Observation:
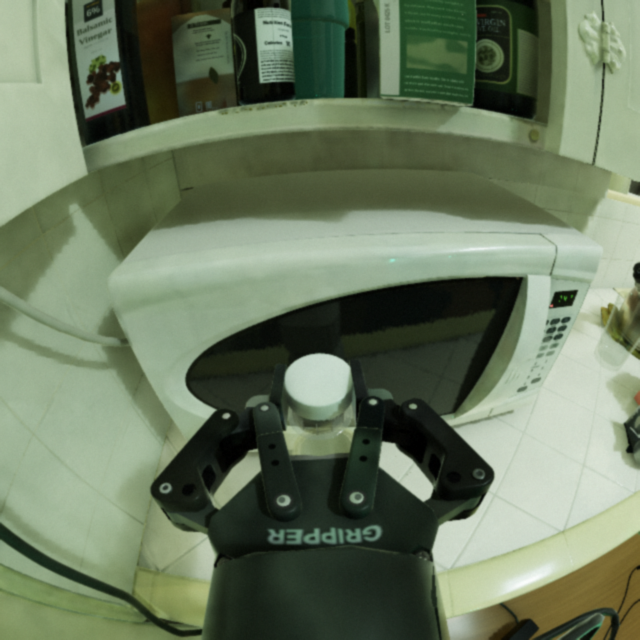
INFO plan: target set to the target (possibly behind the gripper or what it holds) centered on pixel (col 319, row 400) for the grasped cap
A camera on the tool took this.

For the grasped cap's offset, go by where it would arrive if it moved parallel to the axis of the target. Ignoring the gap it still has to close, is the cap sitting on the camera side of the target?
No

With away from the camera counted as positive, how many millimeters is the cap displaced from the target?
4.8 mm

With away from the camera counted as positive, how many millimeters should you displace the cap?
-4.8 mm
